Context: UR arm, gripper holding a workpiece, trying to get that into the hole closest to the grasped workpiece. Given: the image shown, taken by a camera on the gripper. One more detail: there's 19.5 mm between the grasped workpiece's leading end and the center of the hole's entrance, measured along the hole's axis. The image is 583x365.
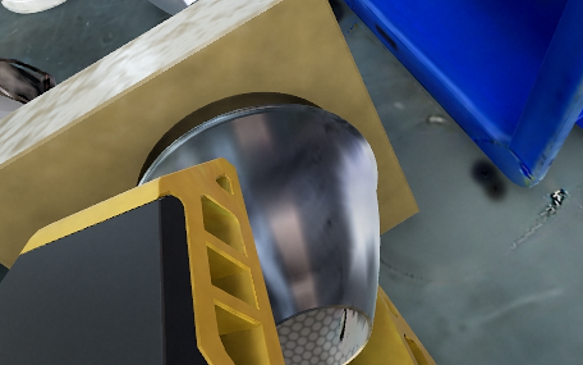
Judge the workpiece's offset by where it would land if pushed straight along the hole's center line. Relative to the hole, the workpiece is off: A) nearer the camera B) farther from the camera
A
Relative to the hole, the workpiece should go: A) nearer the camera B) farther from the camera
B
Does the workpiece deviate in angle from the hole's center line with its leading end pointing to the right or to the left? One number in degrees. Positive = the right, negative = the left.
+2.1
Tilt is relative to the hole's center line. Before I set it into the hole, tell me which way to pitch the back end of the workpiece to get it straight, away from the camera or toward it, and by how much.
Toward the camera by 3.5°
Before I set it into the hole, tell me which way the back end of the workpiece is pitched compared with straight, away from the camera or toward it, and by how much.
Away from the camera by 3.5°
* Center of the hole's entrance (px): (251, 190)
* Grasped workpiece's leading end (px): (261, 209)
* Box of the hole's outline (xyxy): [135, 91, 351, 271]
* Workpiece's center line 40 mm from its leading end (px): (301, 328)
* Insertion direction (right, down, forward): [-0.31, -0.48, 0.82]
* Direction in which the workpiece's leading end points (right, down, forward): [-0.29, -0.54, 0.79]
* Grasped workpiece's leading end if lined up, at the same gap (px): (265, 229)
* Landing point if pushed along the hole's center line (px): (247, 172)
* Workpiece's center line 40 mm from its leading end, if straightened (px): (305, 320)
